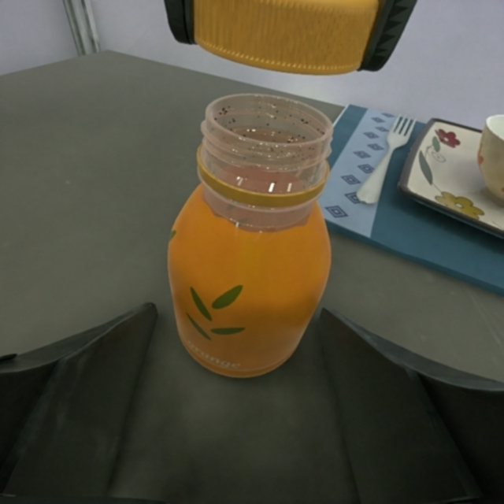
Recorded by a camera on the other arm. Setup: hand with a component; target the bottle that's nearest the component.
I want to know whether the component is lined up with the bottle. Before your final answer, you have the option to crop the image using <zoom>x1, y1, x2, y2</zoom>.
<zoom>110, 0, 350, 240</zoom>
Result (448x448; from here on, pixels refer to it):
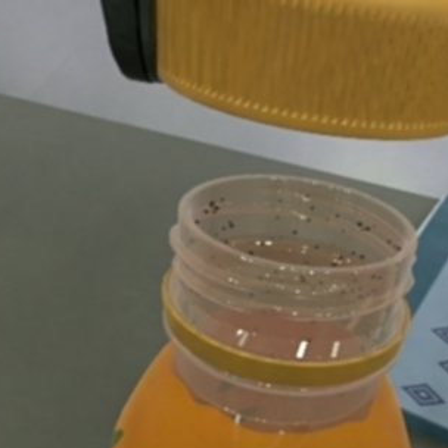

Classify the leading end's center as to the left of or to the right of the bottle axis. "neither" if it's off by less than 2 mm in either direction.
neither

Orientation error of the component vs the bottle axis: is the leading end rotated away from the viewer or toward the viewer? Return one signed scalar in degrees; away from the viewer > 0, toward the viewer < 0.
1

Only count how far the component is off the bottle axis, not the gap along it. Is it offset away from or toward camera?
Away

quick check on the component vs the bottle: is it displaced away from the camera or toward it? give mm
away from the camera, 5.2 mm

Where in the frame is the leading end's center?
(314, 90)

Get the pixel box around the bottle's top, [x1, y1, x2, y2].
[179, 174, 418, 271]

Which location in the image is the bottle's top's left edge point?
(179, 198)

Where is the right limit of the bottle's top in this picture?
(418, 234)

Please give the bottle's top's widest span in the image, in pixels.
243 px

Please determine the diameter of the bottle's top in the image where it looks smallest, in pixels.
92 px

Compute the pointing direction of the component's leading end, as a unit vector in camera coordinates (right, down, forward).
[-0.12, 0.68, 0.73]

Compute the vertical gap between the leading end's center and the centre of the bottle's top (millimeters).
14.1 mm

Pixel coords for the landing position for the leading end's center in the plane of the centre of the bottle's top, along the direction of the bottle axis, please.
(298, 202)

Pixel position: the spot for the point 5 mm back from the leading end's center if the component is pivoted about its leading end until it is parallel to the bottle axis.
(321, 42)
